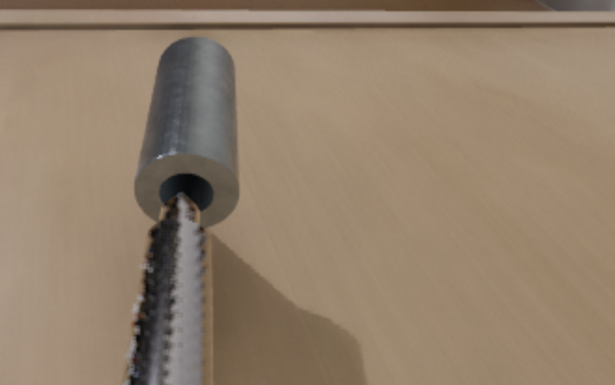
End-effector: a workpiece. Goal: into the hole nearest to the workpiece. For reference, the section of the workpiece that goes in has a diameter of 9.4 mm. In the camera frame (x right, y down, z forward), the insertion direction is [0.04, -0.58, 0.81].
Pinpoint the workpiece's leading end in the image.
(181,195)
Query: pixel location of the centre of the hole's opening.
(186,194)
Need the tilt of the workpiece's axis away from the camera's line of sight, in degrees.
35°
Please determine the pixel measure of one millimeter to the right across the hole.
5.1
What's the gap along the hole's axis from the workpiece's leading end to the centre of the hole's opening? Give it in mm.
14.7 mm
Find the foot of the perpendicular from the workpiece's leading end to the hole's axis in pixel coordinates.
(181,252)
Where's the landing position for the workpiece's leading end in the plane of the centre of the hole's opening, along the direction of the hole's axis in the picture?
(186,138)
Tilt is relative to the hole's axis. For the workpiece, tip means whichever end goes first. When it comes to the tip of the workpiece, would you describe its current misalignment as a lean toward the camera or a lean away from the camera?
Away
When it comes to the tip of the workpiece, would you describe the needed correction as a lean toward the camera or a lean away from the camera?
Toward
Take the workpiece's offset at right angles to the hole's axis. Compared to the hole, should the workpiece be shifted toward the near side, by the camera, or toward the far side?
Toward the far side, 13.8 mm.
